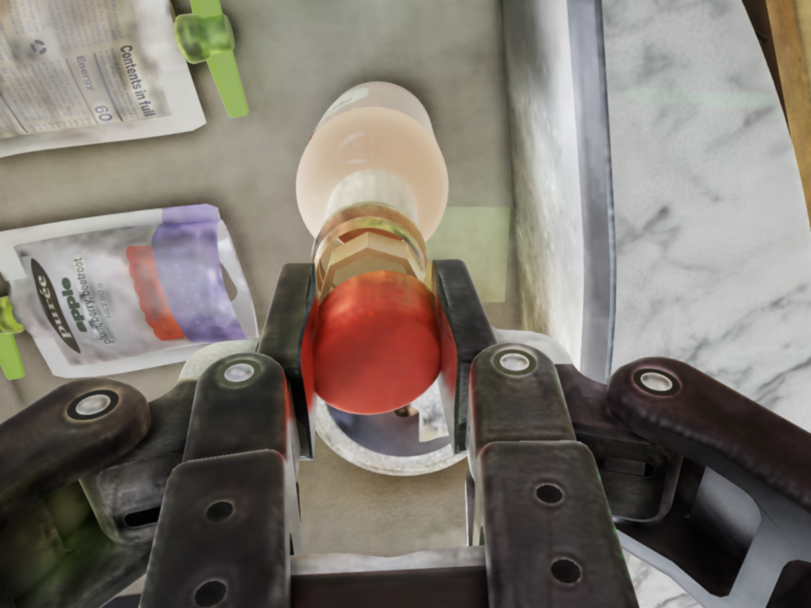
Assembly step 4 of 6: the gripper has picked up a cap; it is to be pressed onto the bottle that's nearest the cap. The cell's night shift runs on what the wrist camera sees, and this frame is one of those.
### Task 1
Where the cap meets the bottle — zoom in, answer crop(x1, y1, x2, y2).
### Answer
crop(270, 230, 480, 440)
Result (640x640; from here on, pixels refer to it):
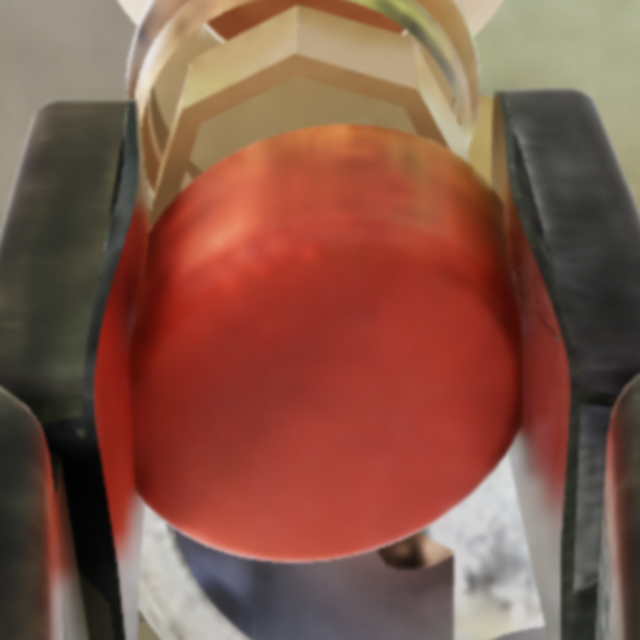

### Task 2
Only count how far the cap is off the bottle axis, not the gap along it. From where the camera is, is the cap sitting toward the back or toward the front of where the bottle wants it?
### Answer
back

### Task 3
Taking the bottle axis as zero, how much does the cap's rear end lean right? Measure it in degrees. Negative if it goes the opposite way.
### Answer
4

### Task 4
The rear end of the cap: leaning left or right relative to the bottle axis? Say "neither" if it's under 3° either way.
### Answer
Right

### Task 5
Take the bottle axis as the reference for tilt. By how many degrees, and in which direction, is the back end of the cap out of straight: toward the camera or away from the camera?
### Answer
4°, away from the camera

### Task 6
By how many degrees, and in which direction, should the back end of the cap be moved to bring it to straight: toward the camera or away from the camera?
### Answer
4°, toward the camera

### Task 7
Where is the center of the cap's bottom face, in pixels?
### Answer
(324, 290)

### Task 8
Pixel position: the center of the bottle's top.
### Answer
(313, 206)

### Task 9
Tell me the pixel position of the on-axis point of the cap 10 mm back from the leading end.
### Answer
(333, 375)

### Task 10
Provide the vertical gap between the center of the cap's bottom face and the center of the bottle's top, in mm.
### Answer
1.9 mm

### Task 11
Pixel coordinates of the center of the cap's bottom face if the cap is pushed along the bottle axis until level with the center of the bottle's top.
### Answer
(324, 278)

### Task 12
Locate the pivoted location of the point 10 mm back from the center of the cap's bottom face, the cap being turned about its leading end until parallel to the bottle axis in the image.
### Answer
(322, 364)
